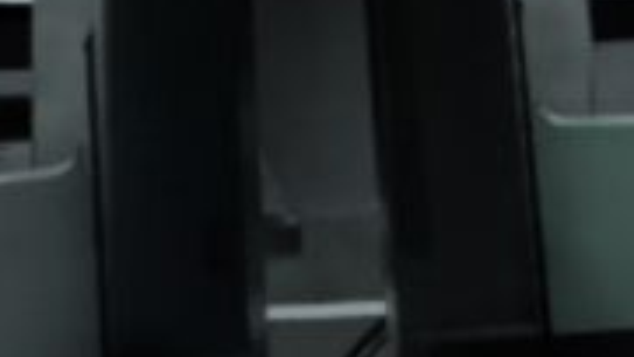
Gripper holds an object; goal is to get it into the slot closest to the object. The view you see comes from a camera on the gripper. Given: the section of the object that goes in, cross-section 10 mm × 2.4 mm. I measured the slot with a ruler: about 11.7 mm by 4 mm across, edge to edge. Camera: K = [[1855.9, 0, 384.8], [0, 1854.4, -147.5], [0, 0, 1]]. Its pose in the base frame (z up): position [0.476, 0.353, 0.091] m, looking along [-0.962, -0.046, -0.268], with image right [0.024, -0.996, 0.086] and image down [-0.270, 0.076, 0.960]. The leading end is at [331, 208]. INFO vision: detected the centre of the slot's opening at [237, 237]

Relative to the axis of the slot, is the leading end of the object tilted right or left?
Right

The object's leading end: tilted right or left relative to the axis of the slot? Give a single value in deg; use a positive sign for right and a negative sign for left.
3

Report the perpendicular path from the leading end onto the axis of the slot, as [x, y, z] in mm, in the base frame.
[0.0, 8.7, 0.3]

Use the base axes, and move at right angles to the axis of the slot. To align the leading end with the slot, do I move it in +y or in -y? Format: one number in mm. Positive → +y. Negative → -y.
8.7

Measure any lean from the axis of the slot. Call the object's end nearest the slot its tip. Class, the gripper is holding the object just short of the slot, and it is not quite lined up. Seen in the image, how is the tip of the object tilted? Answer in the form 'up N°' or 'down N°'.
down 15°

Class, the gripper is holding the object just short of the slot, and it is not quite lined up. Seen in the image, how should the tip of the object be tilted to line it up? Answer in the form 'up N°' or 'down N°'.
up 15°

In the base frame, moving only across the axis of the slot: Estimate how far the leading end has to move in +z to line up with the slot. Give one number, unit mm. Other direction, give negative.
0.3

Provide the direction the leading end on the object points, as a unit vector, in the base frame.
[-0.97, -0.02, 0.26]

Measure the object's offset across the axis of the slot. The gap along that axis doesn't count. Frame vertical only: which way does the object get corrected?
Toward the bottom

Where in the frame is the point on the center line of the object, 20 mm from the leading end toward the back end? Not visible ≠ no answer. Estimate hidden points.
[318, 113]

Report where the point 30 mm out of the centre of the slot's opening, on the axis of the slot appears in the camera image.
[216, 209]

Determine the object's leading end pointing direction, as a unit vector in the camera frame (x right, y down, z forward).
[0.02, 0.51, 0.86]

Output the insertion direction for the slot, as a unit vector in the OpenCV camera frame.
[-0.02, 0.27, 0.96]

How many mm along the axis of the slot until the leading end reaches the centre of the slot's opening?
Hard to tell from nearly end-on: roughly 5 to 24 mm. A side view would help.

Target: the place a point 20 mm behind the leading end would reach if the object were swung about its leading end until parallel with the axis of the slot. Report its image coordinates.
[330, 183]

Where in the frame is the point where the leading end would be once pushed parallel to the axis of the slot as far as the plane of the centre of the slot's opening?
[332, 226]

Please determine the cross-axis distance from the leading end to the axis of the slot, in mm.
8.7
